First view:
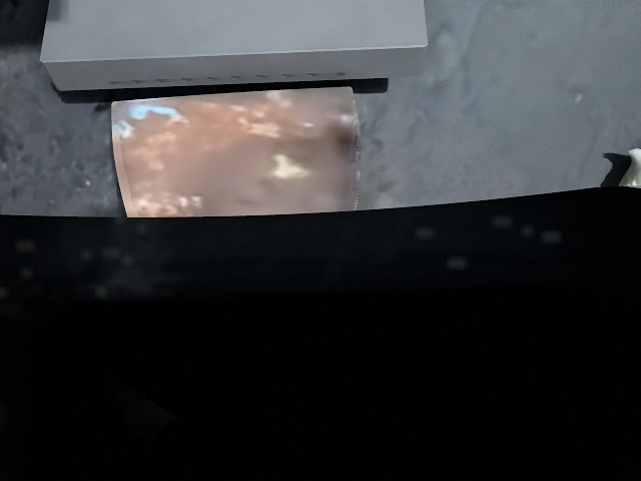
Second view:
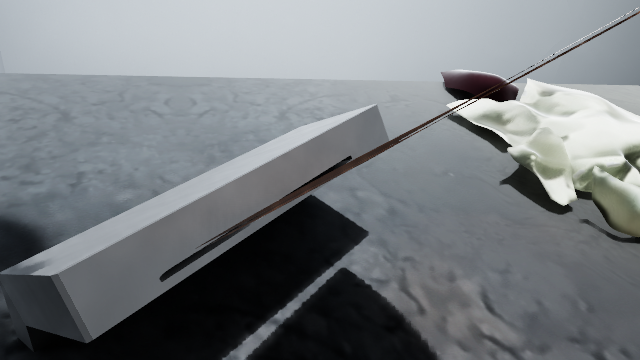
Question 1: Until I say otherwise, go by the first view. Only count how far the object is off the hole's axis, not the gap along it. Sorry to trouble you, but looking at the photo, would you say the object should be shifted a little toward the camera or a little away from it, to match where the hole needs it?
away
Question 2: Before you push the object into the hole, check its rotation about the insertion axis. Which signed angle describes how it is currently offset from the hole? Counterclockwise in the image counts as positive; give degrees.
-4.5°
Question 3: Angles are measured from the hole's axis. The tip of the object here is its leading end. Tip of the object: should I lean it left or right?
Right.
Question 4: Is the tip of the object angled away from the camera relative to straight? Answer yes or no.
yes
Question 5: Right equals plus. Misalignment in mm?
2.6 mm
